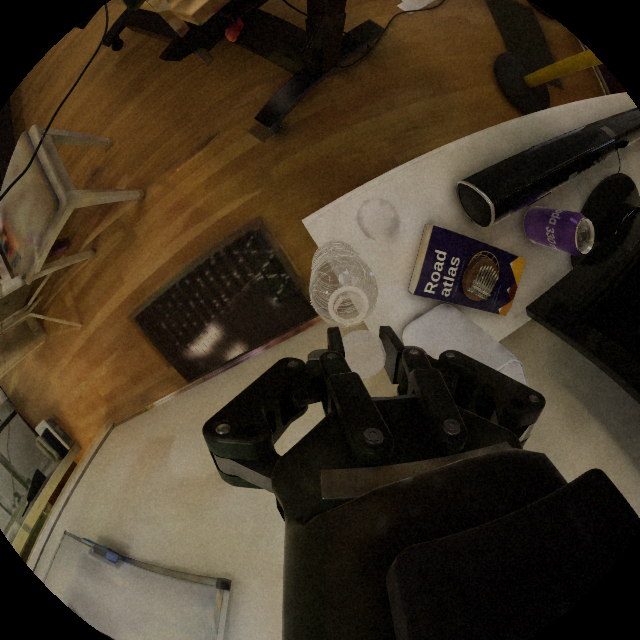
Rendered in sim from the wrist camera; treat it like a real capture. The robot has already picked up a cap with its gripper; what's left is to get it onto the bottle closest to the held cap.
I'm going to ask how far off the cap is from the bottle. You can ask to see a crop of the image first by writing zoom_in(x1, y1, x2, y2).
zoom_in(300, 270, 410, 380)
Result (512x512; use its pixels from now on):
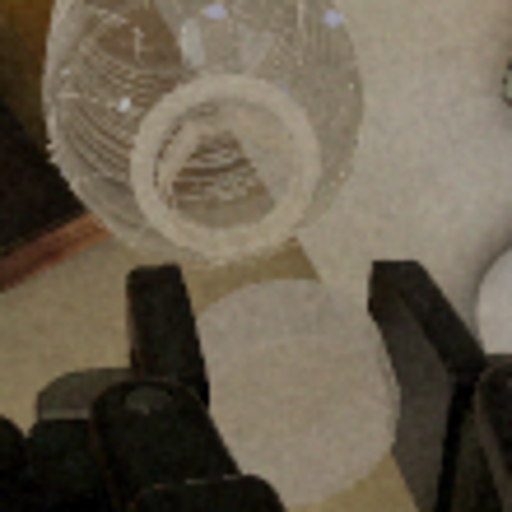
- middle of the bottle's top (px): (234, 196)
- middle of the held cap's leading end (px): (279, 367)
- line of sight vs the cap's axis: 37°
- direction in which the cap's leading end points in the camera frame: [-0.02, -0.50, 0.87]
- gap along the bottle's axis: 34.1 mm
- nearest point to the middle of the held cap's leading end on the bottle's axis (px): (262, 294)
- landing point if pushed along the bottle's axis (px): (249, 260)
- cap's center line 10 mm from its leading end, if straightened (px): (289, 406)

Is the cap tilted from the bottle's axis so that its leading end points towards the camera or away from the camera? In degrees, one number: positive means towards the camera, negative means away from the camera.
6

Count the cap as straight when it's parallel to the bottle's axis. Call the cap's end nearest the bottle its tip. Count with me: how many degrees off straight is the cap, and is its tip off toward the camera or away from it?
6 degrees, toward the camera.

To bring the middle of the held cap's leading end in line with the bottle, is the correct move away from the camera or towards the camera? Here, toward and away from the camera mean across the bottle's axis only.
towards

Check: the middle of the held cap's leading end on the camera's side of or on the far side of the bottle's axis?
far side
